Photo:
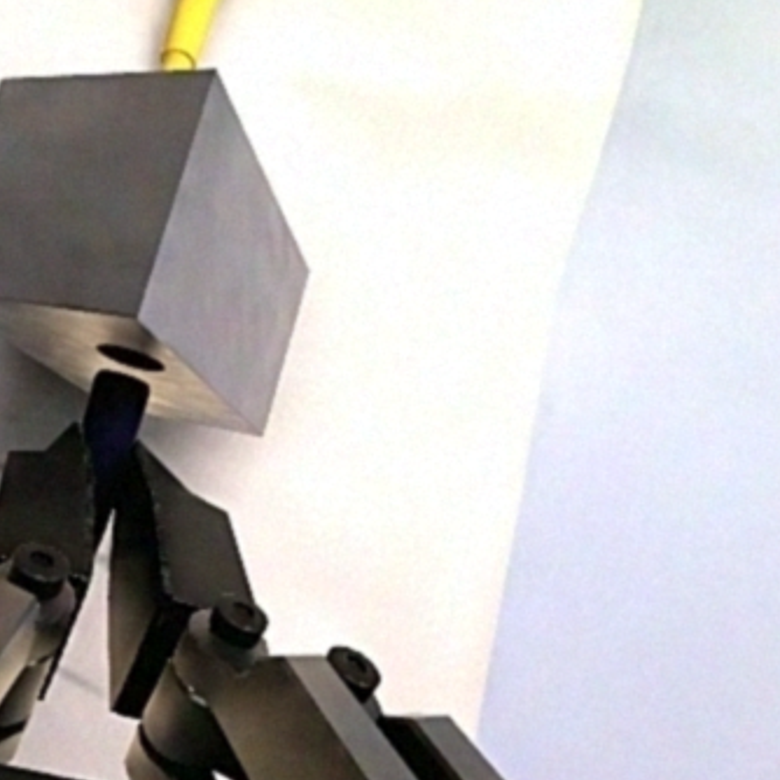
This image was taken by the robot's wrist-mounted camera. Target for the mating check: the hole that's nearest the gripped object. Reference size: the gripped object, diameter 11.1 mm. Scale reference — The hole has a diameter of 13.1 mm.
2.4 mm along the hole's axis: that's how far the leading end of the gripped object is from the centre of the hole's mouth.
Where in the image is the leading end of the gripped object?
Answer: (124, 379)

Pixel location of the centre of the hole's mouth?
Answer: (130, 358)

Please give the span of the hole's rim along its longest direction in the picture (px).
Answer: 72 px

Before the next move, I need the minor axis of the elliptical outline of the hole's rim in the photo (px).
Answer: 17 px

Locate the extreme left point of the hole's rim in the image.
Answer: (95, 347)

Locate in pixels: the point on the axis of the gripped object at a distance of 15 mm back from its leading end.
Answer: (101, 453)

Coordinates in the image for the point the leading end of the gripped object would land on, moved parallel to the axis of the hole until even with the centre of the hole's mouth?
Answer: (127, 367)

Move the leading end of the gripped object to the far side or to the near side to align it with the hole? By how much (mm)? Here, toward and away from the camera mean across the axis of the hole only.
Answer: near side, 7.6 mm

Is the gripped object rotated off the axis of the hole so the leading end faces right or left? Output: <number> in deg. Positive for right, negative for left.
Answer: -1

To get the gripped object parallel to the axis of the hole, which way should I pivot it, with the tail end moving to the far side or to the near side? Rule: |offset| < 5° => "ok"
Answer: ok

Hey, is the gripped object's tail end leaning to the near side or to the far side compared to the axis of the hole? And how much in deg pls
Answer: 0°

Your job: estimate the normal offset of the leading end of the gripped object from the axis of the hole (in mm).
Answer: 7.6 mm
